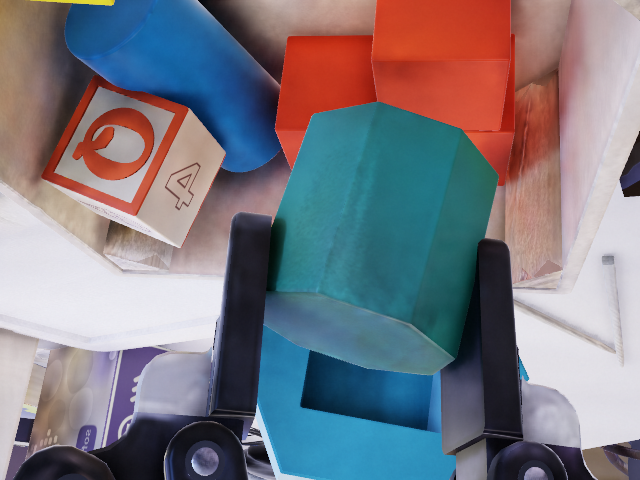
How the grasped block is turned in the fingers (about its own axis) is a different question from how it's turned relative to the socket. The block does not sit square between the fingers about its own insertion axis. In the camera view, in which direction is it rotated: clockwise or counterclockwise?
Clockwise
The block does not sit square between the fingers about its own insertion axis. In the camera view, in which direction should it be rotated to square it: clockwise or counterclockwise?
Counterclockwise
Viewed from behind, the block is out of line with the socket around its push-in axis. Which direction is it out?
Clockwise
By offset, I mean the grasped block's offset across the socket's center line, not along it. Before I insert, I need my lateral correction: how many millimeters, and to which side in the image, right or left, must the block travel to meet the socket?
16.6 mm, right
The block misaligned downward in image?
No
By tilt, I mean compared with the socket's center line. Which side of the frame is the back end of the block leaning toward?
Right
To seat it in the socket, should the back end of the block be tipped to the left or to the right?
left
